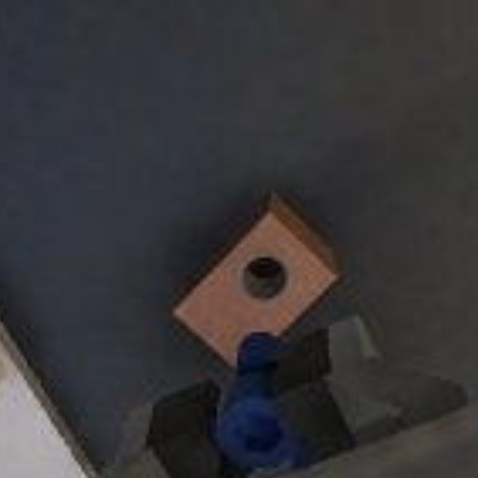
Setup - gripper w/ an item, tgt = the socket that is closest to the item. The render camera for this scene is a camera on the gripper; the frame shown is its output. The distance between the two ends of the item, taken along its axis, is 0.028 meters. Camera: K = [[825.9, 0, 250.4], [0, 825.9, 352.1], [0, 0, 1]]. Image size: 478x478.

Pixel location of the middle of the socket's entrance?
[264, 278]
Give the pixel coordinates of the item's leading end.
[260, 350]
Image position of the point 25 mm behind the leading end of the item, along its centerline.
[256, 424]
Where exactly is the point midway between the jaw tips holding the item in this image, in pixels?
[262, 391]
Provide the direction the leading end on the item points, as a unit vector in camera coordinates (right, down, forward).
[0.04, -0.46, 0.89]
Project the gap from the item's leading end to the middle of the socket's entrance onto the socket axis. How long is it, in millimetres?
Unclear from this far: about 28 to 48 mm. A closer look would settle it.
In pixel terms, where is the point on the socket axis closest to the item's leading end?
[261, 333]
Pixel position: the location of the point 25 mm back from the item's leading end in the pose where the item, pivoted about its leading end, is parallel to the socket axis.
[257, 409]
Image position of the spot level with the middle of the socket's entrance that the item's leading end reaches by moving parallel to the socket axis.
[263, 292]
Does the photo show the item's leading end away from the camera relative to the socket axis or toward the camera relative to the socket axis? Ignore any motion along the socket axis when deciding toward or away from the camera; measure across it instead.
away
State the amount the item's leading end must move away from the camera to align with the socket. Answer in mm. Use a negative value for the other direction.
-3.3
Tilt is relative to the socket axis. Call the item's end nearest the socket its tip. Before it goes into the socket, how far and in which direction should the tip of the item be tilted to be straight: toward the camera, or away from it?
6.2° away from the camera
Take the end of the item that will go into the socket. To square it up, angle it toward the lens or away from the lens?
Away from the lens
